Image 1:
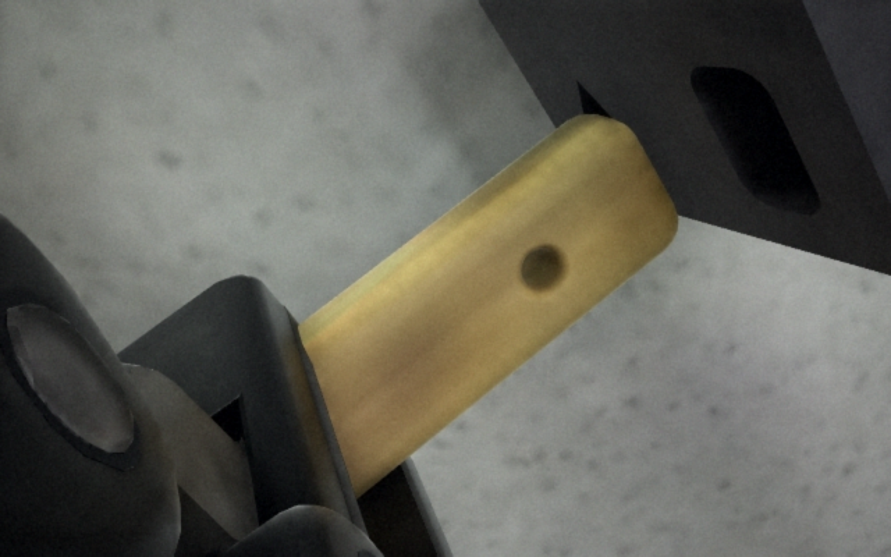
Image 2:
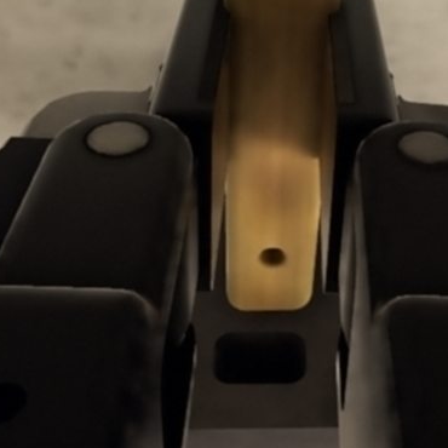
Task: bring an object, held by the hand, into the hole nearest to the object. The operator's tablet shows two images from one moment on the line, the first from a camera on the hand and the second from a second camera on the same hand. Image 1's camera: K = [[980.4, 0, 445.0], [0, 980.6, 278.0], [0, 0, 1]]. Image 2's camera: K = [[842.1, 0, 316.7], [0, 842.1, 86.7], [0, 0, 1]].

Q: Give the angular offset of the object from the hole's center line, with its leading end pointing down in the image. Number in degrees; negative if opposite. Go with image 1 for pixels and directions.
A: 4

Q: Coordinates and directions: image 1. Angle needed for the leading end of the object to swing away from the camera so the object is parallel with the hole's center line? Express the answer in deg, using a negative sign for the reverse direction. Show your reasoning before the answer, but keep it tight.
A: Leading end at (643, 165)
20 mm back along its center line: (455, 312)
If it were straight, that would be at (468, 323)
The difference has a component of 3.2 px away from the camera
At about 2.09 px/mm, that's 3.2 / 2.09 = 1.5 mm
Its tail end leans asin(1.5 / 20) = 4° that way, so its leading end points toward the camera
Answer: 4

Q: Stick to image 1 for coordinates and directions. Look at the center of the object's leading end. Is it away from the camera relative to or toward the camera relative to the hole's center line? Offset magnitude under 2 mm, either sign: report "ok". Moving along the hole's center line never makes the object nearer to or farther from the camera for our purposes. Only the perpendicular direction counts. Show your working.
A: Image 1: leading end at (643, 165), hole at (754, 142)
Image 2: leading end at (268, 297), hole at (260, 357)
Let g be the gap along the axis, d the offset away from image 1's camera, and s the offset downward in image 1
s ≈ -4.7 mm
In image 1 it looks 7.6 mm out along the axis: 0.88 g + 0.47 d + 0.02 s = 7.6
In image 2 it looks 1.4 mm across the axis (right is positive): -0.51 d - 0.86 s = 1.4
Solving: g = 6.0 mm, d = 5.2 mm
Answer: Away

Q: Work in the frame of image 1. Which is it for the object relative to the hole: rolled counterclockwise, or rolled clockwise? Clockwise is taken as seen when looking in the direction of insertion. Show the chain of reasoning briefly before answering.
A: Across its leading end, its midline runs from (609, 105) to (674, 221)
Matched to the hole, that would run from (611, 105) to (672, 220)
So it's rolled about 2° counterclockwise
Answer: Counterclockwise

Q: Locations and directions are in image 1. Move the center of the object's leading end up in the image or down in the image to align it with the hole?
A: Down

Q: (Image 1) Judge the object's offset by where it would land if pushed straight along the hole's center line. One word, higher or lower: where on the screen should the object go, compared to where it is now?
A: lower

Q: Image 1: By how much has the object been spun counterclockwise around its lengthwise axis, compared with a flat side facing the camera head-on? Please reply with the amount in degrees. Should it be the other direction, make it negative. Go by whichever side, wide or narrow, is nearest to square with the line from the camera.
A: -26
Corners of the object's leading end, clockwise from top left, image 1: (589, 100), (632, 110), (698, 230), (652, 212)
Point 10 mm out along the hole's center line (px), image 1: (666, 223)
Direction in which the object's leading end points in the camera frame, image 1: [0.79, -0.61, 0.10]
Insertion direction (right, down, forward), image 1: [0.73, -0.65, 0.18]
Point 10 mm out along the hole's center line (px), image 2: (260, 320)
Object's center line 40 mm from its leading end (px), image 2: (278, 89)
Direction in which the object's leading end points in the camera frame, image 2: [-0.06, 0.82, 0.57]
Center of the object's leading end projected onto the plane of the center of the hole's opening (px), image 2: (268, 318)
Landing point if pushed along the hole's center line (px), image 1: (691, 121)

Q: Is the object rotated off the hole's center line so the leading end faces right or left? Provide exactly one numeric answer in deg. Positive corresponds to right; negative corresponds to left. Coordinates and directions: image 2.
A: -1
